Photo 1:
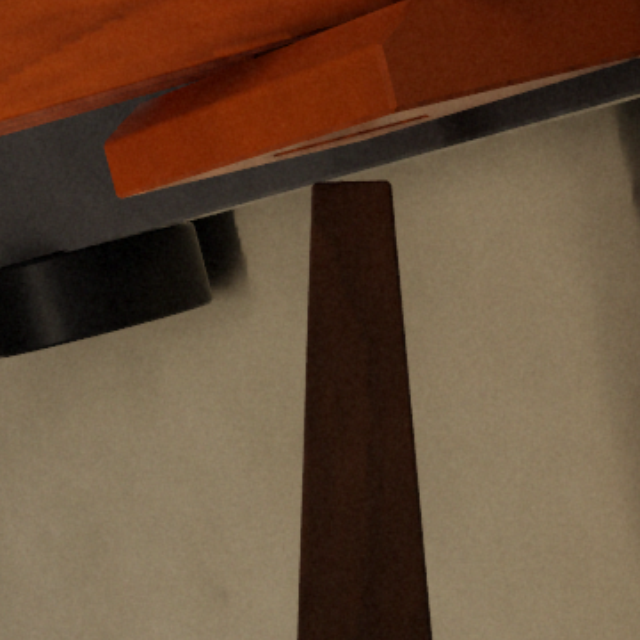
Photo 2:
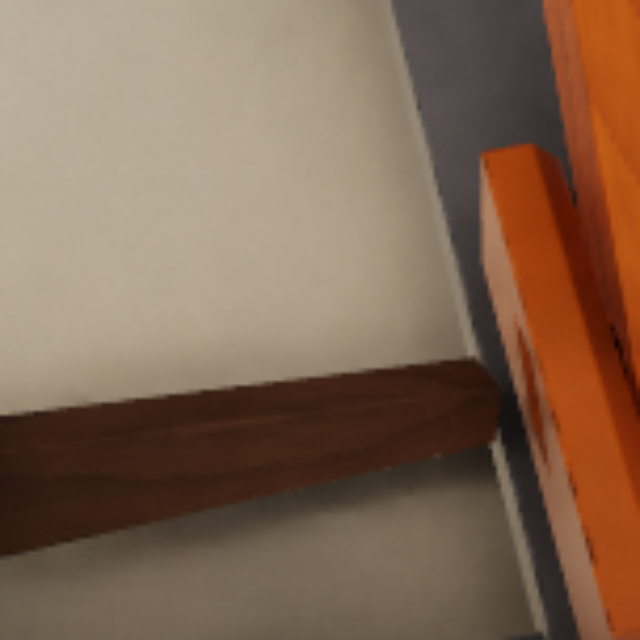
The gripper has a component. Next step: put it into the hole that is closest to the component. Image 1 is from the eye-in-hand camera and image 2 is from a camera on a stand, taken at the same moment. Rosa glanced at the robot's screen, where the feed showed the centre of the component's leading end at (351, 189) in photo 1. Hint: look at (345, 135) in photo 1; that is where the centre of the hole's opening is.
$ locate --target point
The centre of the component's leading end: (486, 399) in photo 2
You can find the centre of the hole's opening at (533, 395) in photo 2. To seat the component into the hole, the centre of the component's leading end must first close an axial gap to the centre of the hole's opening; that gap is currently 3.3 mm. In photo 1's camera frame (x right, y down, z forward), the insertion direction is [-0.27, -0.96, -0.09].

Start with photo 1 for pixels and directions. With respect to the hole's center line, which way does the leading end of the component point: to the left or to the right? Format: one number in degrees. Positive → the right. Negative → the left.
13
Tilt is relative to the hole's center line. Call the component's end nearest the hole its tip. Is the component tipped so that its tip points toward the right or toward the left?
Its tip points toward the right.
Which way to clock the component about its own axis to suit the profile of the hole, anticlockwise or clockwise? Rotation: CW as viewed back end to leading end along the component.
anticlockwise
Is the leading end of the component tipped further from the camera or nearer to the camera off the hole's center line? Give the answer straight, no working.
further
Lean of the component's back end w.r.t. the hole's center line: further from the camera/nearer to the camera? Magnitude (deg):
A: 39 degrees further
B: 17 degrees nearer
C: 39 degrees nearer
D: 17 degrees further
B
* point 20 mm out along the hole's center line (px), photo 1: (432, 448)
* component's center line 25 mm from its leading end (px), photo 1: (363, 597)
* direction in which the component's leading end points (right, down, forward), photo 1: [-0.03, -0.98, 0.19]
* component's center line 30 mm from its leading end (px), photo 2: (77, 472)
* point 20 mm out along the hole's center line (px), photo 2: (253, 446)
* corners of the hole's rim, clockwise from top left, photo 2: (516, 322), (530, 359), (552, 469), (536, 429)
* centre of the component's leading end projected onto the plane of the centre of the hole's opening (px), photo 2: (533, 390)
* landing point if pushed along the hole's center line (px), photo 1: (337, 137)
